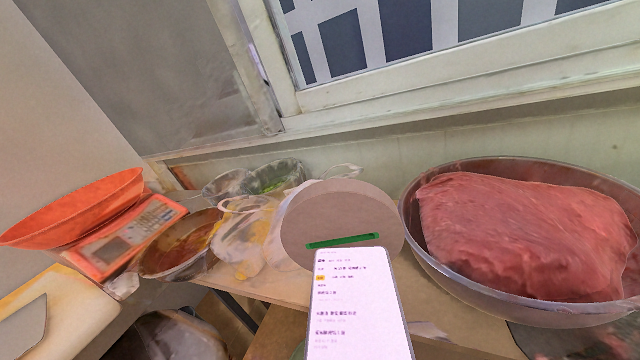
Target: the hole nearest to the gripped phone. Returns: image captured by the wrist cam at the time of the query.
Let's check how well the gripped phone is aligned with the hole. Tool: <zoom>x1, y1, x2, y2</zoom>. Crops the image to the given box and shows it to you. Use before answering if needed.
<zoom>270, 130, 500, 360</zoom>
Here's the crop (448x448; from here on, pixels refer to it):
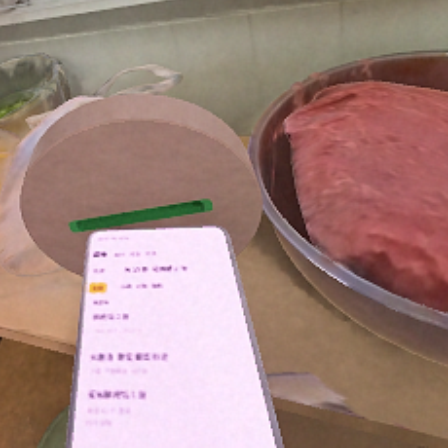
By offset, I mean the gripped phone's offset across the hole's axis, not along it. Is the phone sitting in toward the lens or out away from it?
in
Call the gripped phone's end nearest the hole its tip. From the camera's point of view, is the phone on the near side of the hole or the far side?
The near side.
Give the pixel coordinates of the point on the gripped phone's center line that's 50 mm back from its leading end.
(162, 316)
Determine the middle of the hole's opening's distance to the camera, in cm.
26.8 cm
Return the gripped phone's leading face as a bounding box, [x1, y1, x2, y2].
[93, 223, 220, 236]
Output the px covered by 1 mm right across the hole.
1.7
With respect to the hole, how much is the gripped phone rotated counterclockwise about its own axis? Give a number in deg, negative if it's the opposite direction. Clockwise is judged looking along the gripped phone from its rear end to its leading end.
-9.9
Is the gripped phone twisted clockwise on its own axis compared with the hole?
yes
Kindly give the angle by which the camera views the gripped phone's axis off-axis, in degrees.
48.3°
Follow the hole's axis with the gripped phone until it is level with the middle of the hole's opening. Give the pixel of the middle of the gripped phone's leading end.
(154, 205)
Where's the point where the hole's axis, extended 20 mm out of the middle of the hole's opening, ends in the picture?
(139, 243)
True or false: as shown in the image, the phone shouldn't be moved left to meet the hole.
False
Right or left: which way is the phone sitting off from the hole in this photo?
right
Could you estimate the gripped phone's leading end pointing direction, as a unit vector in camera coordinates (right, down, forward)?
[0.06, -0.52, 0.85]
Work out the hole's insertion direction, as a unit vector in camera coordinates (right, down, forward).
[0.06, -0.54, 0.84]
